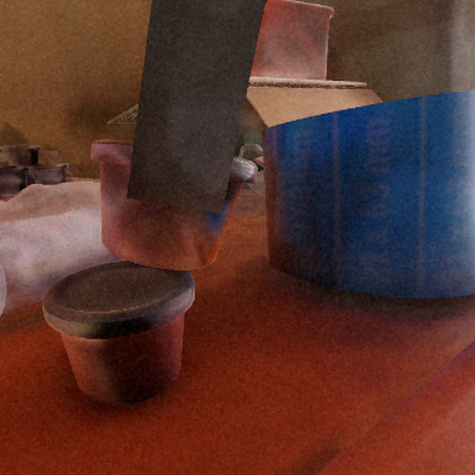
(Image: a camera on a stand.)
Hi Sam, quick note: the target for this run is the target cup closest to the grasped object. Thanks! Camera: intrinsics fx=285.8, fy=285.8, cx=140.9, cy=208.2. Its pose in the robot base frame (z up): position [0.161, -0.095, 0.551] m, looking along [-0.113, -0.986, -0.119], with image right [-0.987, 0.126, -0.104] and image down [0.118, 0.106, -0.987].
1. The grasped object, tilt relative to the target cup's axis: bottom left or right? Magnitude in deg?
14° left

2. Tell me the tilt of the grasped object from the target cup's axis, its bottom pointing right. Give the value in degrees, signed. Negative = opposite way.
-14

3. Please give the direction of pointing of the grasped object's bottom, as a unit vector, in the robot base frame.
[0.24, -0.05, -0.97]

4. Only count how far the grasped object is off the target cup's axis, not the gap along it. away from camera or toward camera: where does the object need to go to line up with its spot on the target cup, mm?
away from camera, 2 mm

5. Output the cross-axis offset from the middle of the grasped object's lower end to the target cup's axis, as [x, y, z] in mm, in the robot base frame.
[11.1, -3.4, 0.0]

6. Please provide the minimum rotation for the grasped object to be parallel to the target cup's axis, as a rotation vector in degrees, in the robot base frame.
[3, 14, 0]

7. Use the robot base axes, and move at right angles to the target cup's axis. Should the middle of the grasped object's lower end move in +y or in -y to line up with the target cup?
-y

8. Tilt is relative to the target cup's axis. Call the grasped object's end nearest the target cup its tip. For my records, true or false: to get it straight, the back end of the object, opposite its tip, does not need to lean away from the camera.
False

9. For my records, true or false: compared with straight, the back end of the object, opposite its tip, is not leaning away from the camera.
True

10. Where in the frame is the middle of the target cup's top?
(119, 280)

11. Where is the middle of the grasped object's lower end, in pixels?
(157, 250)

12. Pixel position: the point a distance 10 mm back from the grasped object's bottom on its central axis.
(163, 213)

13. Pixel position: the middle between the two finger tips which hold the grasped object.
(177, 190)

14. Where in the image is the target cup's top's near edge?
(116, 317)

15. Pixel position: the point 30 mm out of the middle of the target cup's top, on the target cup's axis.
(106, 172)

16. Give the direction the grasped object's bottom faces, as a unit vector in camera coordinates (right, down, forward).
[-0.15, 0.98, 0.14]

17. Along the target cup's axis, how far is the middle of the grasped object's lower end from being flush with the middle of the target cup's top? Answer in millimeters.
8 mm

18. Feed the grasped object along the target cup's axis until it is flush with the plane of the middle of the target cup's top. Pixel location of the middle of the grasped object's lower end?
(160, 279)

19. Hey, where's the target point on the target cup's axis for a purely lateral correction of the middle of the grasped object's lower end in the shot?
(115, 252)
